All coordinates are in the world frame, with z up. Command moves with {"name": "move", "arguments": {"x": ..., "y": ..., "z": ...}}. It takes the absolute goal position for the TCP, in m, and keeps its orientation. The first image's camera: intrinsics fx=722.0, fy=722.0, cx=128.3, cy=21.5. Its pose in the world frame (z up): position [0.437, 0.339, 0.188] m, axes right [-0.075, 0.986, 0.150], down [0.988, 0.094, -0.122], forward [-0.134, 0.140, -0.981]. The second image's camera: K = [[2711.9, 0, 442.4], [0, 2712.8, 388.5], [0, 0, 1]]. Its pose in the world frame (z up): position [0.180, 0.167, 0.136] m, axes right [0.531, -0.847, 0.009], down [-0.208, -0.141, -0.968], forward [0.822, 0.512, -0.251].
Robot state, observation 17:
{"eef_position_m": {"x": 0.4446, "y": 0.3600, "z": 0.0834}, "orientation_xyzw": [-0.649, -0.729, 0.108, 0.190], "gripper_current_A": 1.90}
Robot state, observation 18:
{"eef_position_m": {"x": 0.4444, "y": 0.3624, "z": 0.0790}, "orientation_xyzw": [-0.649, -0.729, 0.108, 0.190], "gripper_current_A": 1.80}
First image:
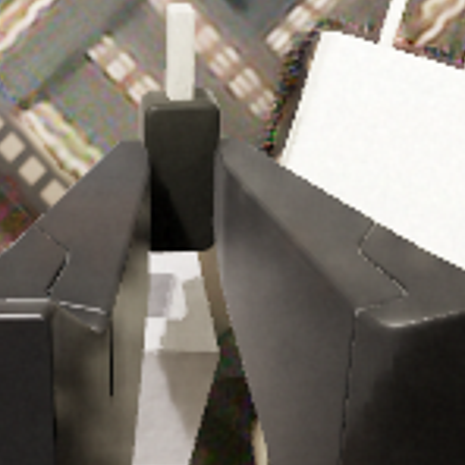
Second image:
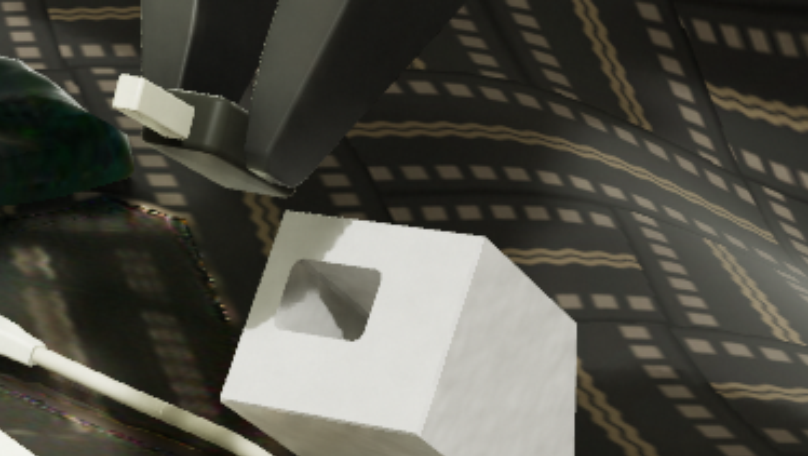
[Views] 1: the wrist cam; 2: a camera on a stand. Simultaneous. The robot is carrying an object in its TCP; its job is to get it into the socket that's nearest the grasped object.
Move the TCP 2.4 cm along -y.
{"name": "move", "arguments": {"x": 0.4444, "y": 0.3384, "z": 0.0790}}
